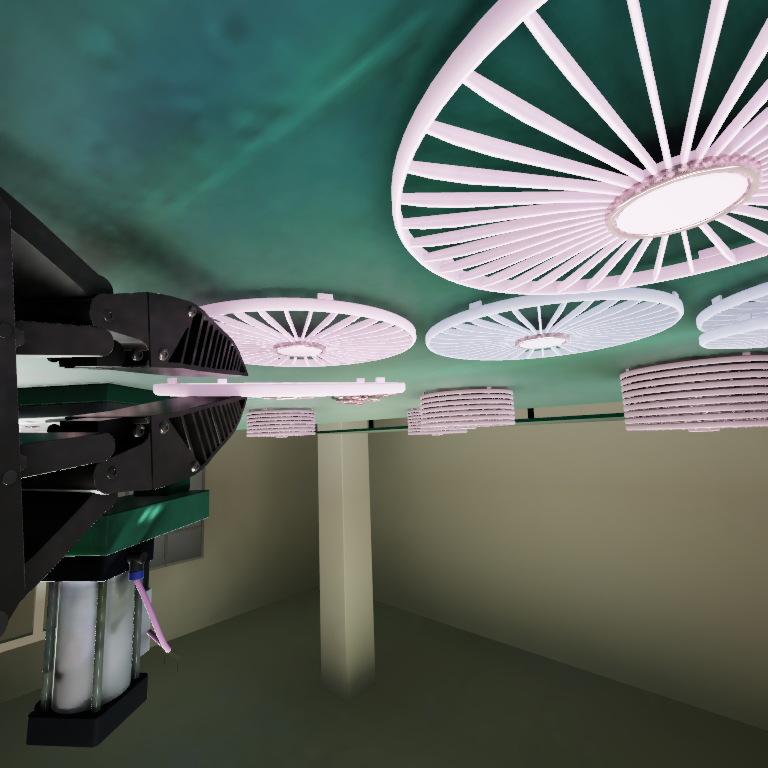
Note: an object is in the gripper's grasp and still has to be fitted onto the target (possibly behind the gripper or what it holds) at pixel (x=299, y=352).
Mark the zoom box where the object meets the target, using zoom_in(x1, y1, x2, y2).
zoom_in(130, 270, 430, 570)
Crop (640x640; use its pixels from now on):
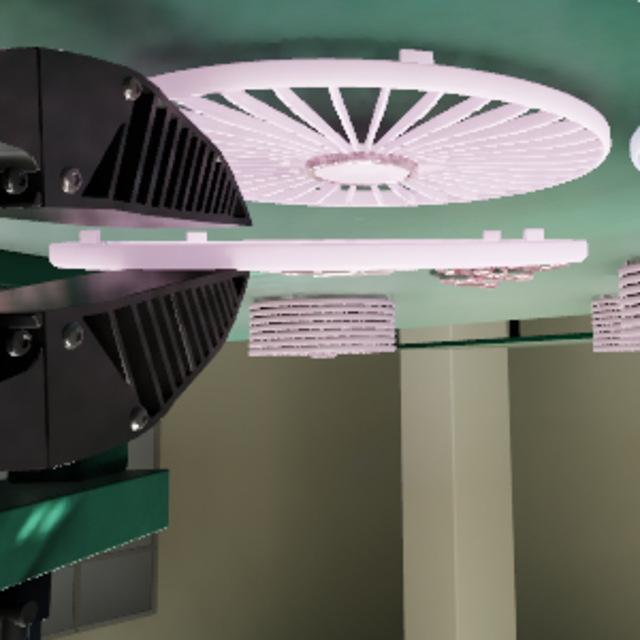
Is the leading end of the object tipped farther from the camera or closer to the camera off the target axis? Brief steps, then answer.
If it were straight, the object would be seen about 81° from end-on
It's seen about 90° from end-on
Its rear end leans 90 - 81 = 9° farther from the camera, so its leading end points closer to the camera
Final answer: Closer
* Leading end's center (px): [337, 230]
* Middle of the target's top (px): [362, 176]
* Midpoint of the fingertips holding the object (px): [188, 247]
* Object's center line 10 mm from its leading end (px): [337, 266]
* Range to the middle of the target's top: 25.1 cm
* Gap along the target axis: 15.4 mm
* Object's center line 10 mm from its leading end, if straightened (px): [337, 265]
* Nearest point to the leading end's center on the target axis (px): [362, 229]
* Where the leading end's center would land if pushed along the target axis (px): [336, 177]
